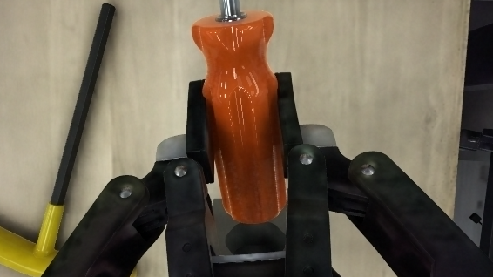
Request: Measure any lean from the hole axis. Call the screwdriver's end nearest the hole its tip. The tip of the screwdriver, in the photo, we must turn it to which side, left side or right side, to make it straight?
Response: left
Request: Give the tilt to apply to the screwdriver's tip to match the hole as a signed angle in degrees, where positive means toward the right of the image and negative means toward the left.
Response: -5°
